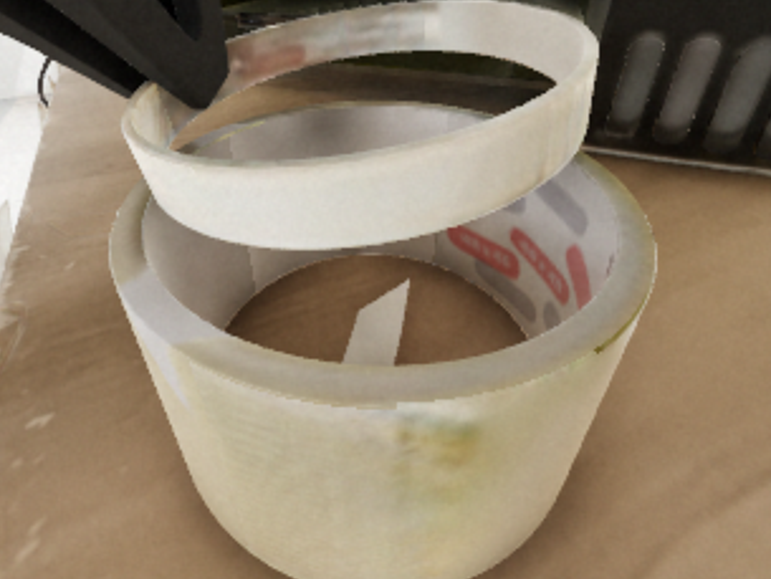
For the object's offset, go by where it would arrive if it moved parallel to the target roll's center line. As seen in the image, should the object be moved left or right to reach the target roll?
Right
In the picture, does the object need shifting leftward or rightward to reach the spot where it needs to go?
It needs shifting rightward.
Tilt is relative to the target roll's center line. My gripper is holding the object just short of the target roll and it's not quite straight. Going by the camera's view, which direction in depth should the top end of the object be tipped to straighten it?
Away from the camera
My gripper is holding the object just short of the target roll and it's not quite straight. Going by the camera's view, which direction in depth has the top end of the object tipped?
Toward the camera
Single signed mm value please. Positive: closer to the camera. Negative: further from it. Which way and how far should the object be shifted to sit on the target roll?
16.7
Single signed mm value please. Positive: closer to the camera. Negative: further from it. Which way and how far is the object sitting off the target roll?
-16.7
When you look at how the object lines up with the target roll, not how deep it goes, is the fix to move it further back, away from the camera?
No
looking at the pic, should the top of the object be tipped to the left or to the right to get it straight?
right
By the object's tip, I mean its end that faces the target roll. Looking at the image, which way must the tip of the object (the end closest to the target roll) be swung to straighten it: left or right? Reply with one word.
left
